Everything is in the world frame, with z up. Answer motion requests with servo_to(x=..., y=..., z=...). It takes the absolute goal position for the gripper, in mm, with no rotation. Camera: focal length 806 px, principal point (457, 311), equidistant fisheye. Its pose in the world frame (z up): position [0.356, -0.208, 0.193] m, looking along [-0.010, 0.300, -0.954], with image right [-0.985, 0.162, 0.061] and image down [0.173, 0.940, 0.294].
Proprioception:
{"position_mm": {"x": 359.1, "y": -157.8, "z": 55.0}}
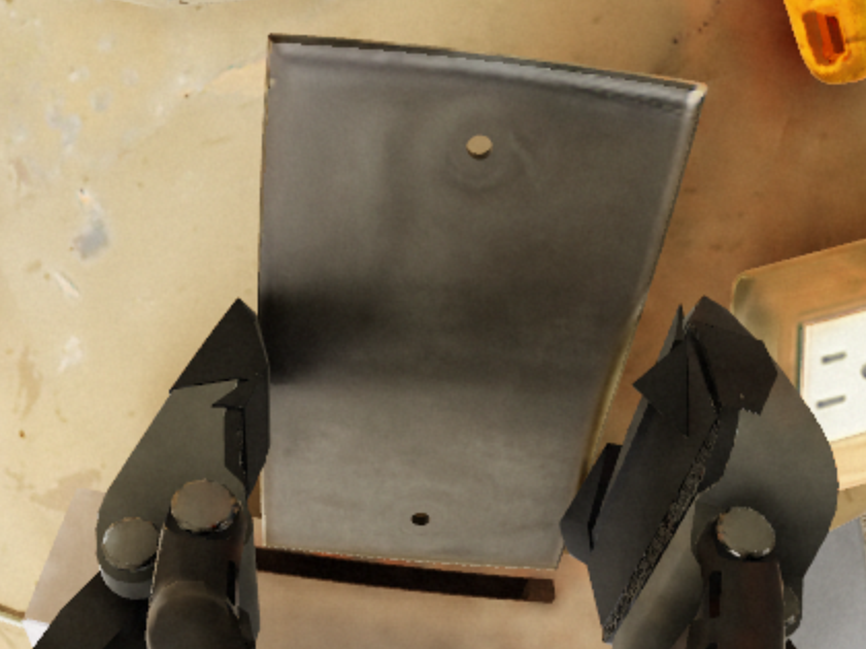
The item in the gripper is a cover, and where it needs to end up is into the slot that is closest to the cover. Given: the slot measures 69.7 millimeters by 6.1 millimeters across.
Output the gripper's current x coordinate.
359.1
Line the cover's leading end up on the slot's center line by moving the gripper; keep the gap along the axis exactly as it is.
servo_to(x=364.6, y=-160.0, z=54.1)
